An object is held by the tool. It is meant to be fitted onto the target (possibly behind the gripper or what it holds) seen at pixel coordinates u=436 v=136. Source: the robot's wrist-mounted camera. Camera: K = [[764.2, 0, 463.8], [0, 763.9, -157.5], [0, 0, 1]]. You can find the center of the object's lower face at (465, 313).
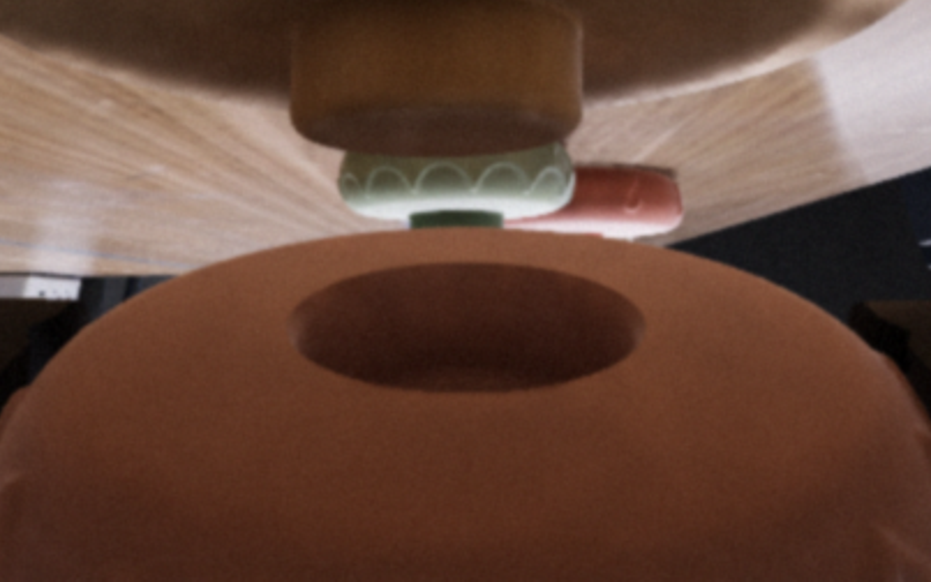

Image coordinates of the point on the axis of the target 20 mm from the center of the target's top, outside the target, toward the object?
(434, 419)
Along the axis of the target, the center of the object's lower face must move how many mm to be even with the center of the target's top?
13.4 mm
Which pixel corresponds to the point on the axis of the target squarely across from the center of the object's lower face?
(435, 314)
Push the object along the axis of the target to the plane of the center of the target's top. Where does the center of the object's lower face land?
(464, 157)
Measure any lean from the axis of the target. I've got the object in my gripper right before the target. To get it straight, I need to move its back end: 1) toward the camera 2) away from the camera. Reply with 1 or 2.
1
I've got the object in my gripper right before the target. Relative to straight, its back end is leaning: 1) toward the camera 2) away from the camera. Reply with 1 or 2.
2
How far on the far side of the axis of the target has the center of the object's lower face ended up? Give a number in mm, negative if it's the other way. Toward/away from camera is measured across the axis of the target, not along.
11.4
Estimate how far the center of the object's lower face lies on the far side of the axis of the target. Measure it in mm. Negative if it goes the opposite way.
11.4
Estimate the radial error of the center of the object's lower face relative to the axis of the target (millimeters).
11.7 mm
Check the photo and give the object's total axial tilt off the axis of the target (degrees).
17°
